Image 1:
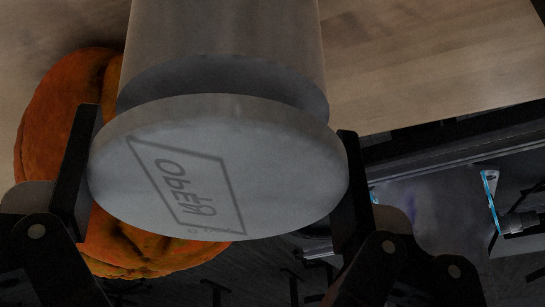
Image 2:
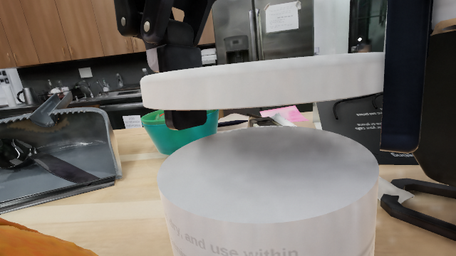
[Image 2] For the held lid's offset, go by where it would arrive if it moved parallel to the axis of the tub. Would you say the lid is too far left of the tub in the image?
No
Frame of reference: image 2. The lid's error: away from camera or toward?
Away from the camera.
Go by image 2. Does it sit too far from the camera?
Yes.
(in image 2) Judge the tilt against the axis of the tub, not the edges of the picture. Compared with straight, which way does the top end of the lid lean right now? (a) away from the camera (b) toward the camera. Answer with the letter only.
a
